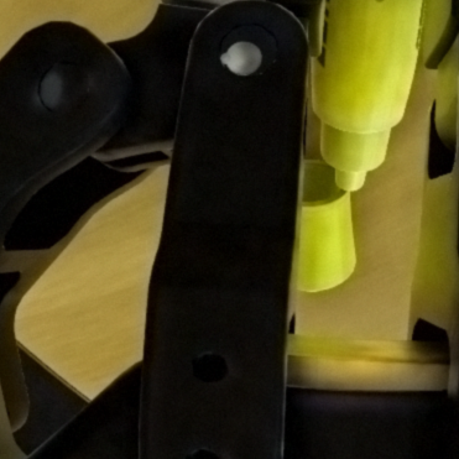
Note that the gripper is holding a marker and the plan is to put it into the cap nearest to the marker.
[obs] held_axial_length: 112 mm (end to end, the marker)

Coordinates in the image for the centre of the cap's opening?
(309, 181)
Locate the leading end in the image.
(348, 190)
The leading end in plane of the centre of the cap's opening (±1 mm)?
Yes
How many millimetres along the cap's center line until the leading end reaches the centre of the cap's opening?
1 mm
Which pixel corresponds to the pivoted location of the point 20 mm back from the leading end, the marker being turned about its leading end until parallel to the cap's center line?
(349, 100)
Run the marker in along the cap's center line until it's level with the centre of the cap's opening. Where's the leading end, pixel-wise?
(348, 192)
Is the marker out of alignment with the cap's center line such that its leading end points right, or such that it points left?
Left
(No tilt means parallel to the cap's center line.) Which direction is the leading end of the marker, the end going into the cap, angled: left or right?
left
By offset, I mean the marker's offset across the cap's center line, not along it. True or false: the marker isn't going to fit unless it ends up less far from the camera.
False
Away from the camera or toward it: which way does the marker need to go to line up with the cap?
away
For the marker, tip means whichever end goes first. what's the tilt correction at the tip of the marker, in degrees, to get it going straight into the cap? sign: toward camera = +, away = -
+2°
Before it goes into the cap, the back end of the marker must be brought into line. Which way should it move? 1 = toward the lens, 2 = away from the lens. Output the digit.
2
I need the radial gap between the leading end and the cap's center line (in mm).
8
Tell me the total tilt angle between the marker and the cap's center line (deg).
5
